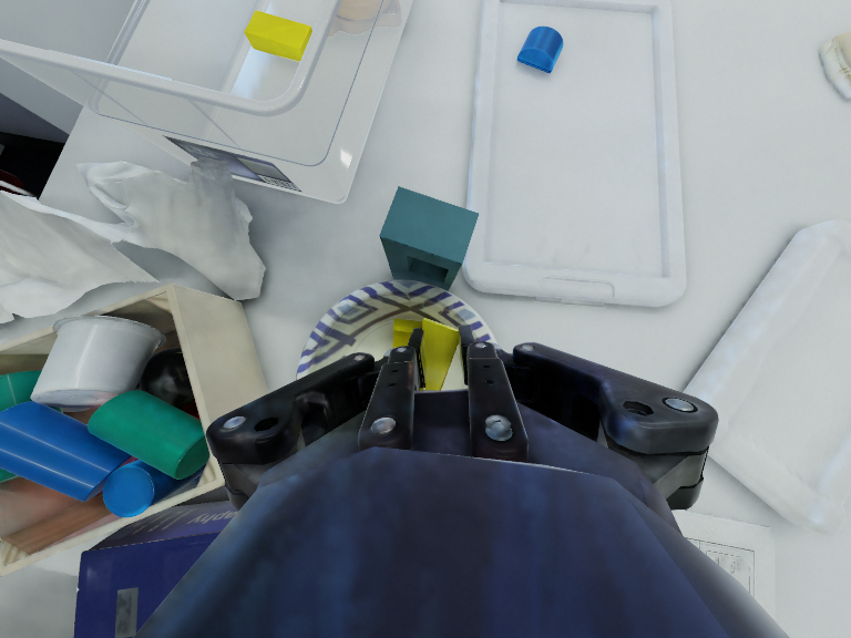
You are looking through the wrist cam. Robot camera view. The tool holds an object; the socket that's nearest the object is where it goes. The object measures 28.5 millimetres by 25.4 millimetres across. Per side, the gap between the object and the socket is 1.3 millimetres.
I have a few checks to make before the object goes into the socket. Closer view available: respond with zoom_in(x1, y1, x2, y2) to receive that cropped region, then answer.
zoom_in(360, 230, 530, 400)
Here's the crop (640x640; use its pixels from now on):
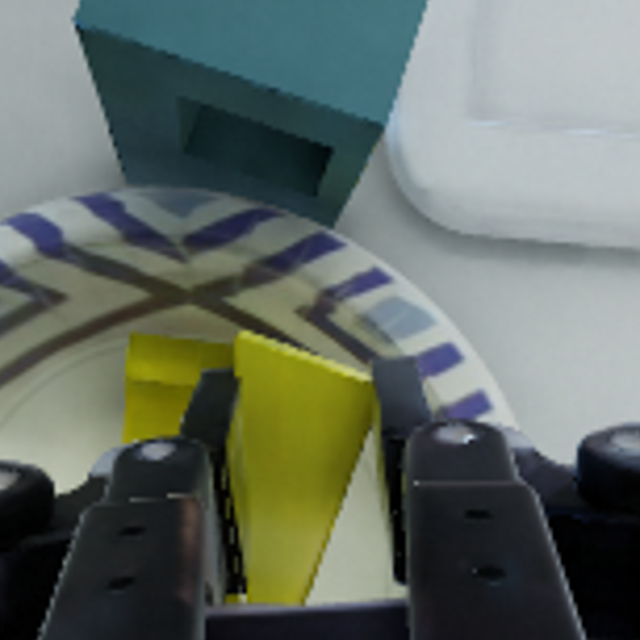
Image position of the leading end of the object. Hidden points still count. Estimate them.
(307, 355)
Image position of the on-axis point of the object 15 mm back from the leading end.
(278, 436)
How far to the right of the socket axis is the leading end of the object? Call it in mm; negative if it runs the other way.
21
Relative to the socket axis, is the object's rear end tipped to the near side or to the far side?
Far side
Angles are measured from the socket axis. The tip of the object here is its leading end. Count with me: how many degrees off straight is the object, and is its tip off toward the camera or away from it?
10 degrees, toward the camera.
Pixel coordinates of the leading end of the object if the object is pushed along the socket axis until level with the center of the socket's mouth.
(366, 179)
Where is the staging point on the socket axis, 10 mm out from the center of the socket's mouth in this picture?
(234, 200)
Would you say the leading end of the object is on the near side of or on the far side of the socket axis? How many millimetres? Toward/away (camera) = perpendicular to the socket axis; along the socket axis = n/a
Unclear from this view: somewhere between 11 mm to the near side and 1 mm to the near side. A closer look or another angle would help.
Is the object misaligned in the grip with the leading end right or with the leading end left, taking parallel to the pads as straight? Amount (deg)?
23° right
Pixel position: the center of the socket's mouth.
(251, 150)
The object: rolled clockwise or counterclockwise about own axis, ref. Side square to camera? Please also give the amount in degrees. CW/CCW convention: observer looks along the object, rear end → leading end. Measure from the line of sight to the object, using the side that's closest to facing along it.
3° clockwise
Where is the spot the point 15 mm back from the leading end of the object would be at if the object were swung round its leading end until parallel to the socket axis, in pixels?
(280, 438)
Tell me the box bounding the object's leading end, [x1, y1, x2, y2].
[234, 328, 385, 388]
